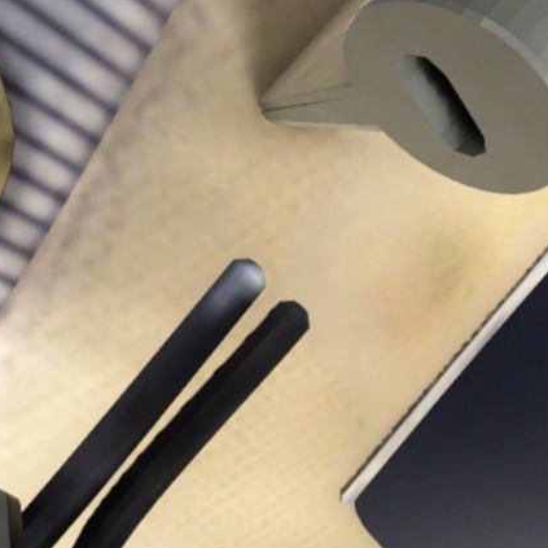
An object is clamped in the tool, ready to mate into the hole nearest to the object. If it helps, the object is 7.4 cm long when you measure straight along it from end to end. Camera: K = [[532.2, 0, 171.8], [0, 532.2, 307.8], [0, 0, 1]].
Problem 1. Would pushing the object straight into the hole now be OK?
No. Swing the object's rear end 4 deg farther from the camera, pivoting on its leading end. Move the object 2.3 mm farther from the camera. Then guide it straight in.
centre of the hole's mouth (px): [442, 108]
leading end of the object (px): [280, 285]
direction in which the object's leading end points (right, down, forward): [0.66, -0.75, 0.02]
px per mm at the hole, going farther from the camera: 5.3
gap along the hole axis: 25.6 mm
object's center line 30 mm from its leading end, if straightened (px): [89, 493]
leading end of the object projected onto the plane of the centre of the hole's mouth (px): [451, 99]
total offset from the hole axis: 2.3 mm
